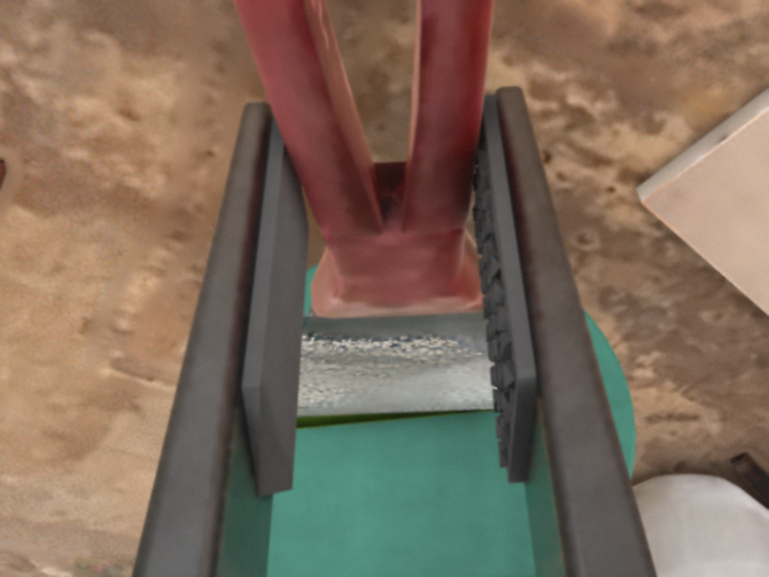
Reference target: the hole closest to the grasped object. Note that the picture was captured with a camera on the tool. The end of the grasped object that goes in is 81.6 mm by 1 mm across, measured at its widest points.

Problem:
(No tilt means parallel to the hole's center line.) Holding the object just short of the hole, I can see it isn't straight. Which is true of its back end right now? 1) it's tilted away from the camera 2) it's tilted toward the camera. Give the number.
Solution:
2

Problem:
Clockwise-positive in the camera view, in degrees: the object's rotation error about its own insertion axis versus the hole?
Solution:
3.8°

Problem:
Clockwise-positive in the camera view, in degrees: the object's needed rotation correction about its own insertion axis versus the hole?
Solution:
-3.8°
